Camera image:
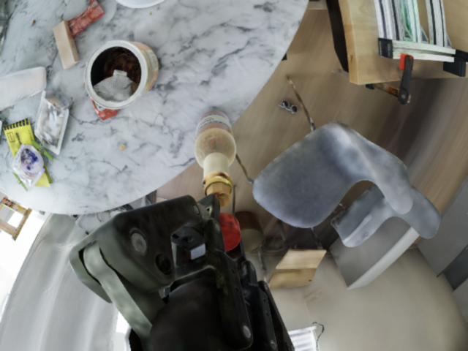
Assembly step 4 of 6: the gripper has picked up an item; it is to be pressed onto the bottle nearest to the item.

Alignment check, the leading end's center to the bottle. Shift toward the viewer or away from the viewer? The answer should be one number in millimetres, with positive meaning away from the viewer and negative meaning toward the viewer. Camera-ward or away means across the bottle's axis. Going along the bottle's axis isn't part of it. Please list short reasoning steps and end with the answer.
Leading end at [221, 226], bottle at [219, 199]
Gap along the axis ≈ 26.6 mm
Pushed straight on, it lands at [219, 201]
Its miss has a component of 2.0 px away from the viewer
Scale that way ≈ 0.94 px/mm
Offset = 2.0 / 0.94 = 2.1 mm
So: -2.1
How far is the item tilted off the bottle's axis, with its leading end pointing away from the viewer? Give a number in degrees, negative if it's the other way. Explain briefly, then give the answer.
If it were straight, the item would be seen about 49° from end-on
It's seen about 39° from end-on
Its tail end leans 49 - 39 = 10° toward the viewer, so its leading end points away from the viewer
So: 10
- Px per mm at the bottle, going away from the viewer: 1.0
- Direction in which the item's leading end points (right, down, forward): [-0.11, -0.42, 0.90]
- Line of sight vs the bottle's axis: 41°
